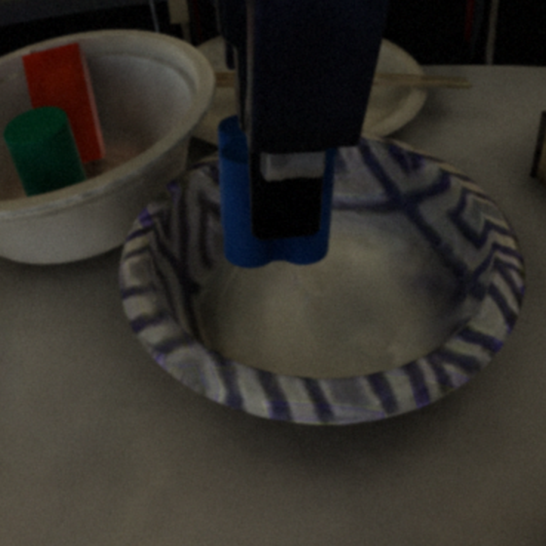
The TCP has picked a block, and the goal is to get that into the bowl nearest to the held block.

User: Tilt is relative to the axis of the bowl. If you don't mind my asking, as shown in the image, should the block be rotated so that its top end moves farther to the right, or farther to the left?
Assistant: Its top end should move 3.8° farther to the left.
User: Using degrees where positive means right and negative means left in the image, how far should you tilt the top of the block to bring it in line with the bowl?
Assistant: -3.8°
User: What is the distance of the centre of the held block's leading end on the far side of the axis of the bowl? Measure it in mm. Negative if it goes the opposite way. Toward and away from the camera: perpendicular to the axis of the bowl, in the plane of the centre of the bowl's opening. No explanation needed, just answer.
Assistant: -5
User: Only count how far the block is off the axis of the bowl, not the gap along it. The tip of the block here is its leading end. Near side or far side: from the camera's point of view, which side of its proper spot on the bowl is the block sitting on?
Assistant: Near side
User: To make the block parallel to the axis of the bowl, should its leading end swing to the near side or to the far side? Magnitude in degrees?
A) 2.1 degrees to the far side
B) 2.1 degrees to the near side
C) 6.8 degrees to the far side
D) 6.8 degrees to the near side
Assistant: C
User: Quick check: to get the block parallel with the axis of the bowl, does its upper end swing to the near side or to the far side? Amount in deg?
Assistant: 6.8 degrees to the near side
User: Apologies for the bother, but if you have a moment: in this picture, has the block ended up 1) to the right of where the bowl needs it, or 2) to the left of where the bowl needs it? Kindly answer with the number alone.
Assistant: 2
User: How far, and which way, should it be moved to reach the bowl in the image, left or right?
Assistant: 18 mm right
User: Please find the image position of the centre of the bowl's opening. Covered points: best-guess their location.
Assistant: (322, 235)
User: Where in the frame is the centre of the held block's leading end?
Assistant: (273, 235)
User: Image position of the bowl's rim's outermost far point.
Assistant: (314, 136)
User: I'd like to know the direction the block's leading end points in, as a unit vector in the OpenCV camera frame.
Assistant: [0.05, 0.73, 0.68]
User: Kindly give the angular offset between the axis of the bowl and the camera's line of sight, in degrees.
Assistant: 47.1
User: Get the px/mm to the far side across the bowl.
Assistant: 1.9
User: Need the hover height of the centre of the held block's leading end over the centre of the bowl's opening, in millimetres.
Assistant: 5
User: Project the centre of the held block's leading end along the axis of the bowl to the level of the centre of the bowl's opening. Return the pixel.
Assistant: (274, 246)
